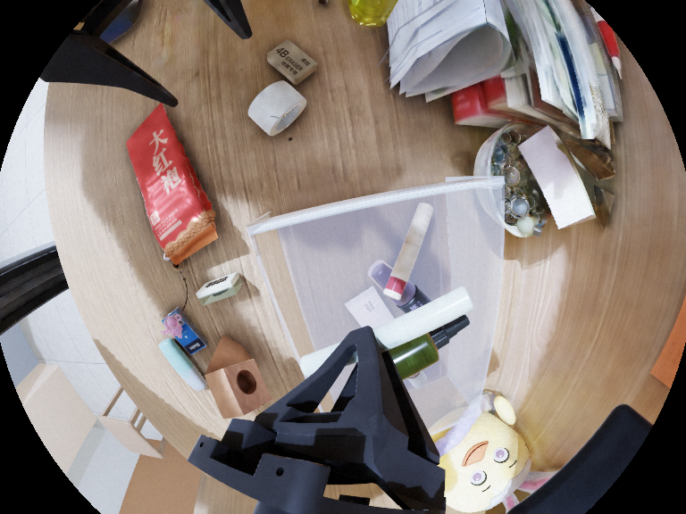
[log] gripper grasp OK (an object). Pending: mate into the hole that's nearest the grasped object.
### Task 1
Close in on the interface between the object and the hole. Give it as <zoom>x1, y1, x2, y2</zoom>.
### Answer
<zoom>220, 290, 360, 430</zoom>
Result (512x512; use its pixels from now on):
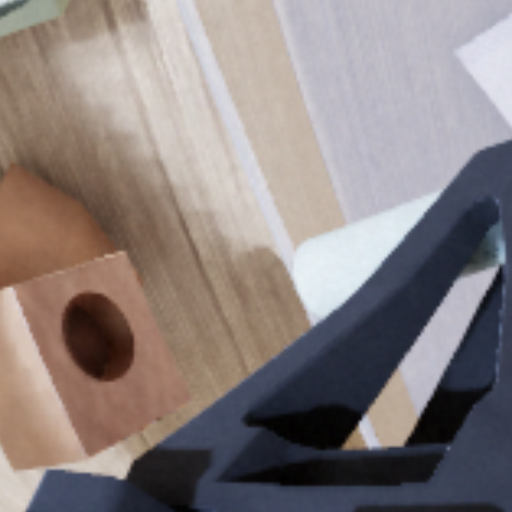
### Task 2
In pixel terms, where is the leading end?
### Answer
(321, 280)
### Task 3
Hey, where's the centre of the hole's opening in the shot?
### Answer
(99, 336)
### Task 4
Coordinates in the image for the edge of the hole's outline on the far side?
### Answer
(130, 326)
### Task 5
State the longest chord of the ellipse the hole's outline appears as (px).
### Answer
94 px
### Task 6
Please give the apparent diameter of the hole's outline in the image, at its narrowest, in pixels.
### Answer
67 px
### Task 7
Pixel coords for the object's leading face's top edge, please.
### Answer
(305, 240)
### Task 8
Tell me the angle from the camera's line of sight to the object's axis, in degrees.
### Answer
53 degrees
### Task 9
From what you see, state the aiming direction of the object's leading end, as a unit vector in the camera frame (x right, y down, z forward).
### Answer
[-0.82, 0.48, 0.31]
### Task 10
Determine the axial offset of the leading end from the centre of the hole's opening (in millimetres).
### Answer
63 mm
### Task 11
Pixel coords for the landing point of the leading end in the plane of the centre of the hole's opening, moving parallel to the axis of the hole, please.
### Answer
(106, 352)
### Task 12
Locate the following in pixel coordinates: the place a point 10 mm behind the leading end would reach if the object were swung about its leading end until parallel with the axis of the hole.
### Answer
(364, 264)
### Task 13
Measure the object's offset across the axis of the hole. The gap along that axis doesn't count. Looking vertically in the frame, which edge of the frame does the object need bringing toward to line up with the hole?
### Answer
The top edge
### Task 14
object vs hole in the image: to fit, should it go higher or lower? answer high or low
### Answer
high
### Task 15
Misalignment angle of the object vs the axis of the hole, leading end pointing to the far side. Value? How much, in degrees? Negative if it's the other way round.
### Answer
+4
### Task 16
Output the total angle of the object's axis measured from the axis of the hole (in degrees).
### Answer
4 degrees
